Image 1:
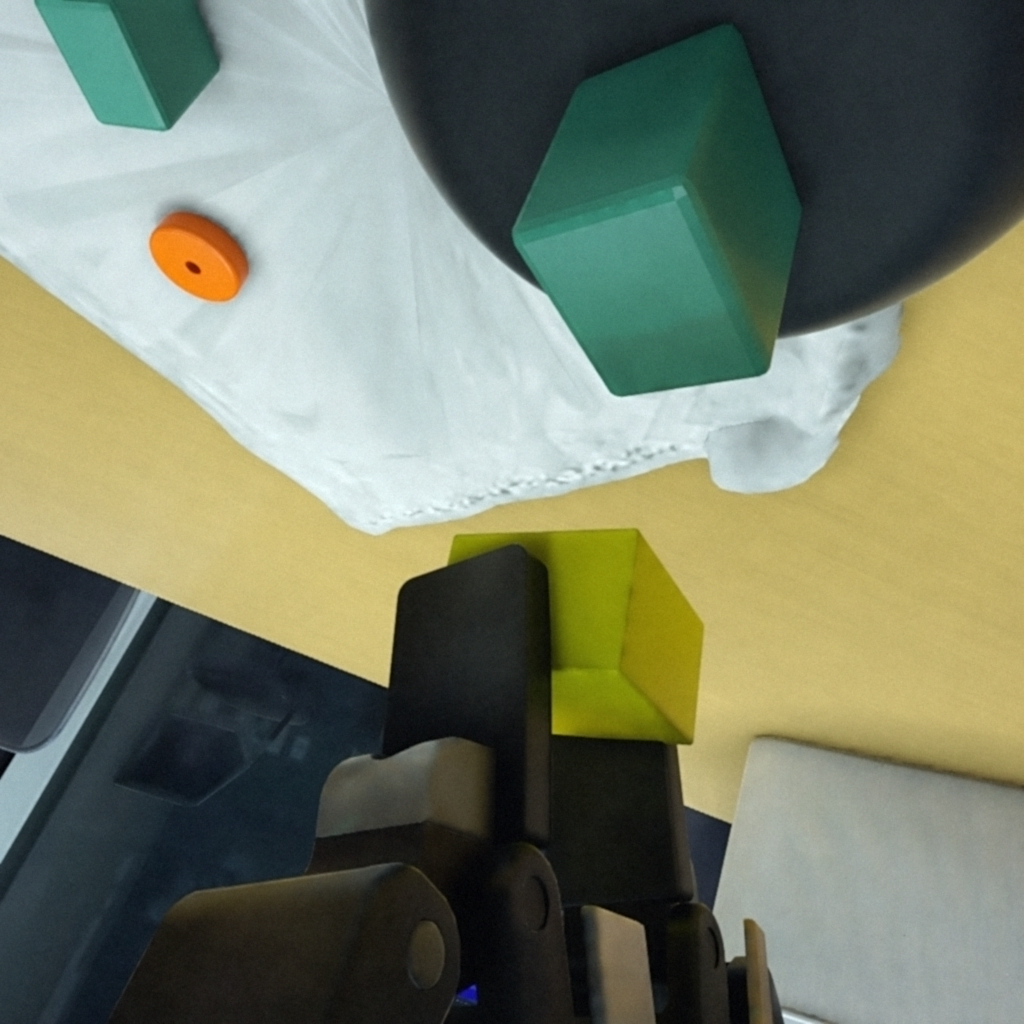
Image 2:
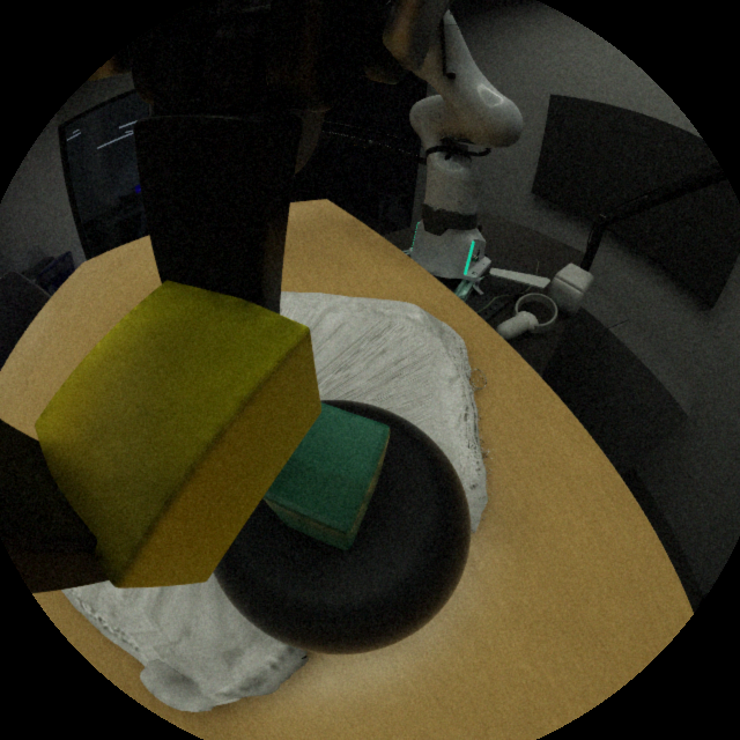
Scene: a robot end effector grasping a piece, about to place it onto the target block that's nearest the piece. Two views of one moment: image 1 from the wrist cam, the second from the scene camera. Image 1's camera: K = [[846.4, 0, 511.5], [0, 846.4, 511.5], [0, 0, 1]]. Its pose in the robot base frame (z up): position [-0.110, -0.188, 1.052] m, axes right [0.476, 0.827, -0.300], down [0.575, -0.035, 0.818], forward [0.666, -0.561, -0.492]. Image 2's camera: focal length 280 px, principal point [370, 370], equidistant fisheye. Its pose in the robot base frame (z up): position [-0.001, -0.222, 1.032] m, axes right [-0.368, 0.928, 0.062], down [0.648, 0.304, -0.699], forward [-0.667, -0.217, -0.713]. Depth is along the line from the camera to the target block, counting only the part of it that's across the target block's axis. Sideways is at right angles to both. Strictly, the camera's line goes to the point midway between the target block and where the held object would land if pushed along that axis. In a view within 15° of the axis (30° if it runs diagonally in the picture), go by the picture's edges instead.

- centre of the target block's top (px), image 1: [641, 311]
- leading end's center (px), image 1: [585, 580]
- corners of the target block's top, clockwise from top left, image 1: [505, 237], [683, 185], [770, 380], [611, 402]
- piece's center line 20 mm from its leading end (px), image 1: [565, 704]
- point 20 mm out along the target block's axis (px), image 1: [609, 410]
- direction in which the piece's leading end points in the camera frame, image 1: [0.19, -0.88, 0.43]
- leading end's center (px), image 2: [201, 448]
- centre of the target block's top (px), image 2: [326, 457]
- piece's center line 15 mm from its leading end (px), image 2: [155, 405]
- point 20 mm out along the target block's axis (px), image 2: [321, 419]
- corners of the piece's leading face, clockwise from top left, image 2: [213, 347], [323, 410], [206, 583], [109, 473]
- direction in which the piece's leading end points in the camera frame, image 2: [-0.07, 0.59, 0.81]
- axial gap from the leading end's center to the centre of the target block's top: 0.0339 m
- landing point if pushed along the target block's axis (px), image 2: [254, 507]
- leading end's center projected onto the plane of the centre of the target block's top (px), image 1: [634, 416]
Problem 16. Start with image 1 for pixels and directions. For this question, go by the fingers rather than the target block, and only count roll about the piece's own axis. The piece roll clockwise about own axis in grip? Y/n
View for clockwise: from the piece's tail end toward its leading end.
yes
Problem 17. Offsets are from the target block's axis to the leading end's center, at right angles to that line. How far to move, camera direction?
25.2 mm toward the camera.
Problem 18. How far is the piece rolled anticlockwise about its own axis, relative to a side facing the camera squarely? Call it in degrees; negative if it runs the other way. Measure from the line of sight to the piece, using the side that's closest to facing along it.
24.8
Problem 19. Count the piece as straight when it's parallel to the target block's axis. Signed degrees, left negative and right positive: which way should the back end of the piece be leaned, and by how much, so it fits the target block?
-7.0°
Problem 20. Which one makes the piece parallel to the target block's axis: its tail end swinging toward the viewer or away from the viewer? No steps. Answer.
toward
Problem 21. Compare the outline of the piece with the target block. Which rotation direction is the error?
Clockwise
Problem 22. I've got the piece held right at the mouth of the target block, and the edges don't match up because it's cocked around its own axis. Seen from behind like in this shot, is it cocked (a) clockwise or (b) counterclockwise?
a
